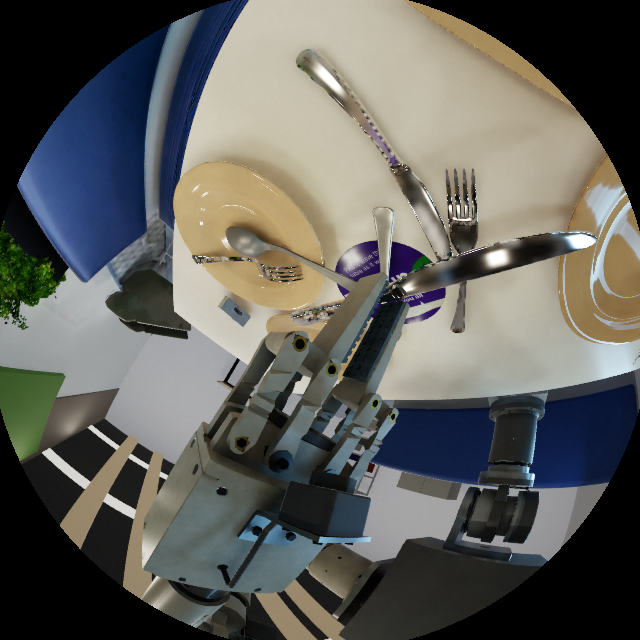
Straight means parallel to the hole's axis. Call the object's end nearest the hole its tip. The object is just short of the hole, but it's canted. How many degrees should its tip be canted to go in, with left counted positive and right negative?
-6°
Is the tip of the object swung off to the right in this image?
No.
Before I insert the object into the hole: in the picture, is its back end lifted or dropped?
Lifted
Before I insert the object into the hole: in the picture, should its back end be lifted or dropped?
Dropped
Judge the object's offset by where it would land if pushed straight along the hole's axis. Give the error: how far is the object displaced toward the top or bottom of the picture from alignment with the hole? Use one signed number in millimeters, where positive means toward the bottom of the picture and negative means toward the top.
-12 mm
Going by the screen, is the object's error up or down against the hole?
The error is up on the screen.
